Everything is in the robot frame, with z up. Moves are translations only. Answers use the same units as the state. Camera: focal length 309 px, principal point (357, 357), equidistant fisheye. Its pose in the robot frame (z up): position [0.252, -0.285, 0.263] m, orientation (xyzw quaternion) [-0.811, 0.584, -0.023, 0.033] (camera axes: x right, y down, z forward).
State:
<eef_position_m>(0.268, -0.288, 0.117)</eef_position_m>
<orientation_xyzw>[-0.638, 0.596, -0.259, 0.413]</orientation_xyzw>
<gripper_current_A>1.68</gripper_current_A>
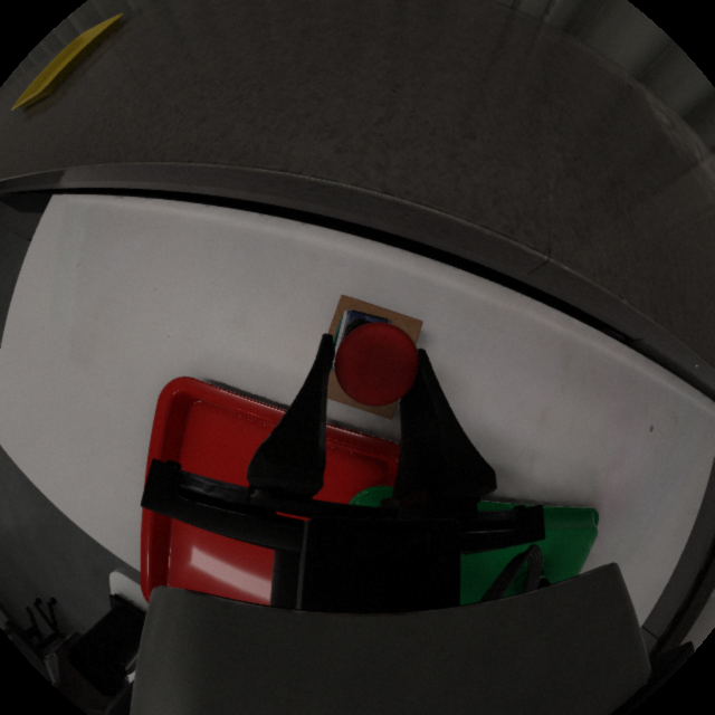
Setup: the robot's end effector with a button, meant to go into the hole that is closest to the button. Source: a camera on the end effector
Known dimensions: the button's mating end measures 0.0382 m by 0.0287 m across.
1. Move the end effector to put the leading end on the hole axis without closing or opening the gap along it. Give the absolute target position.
(0.267, -0.284, 0.117)
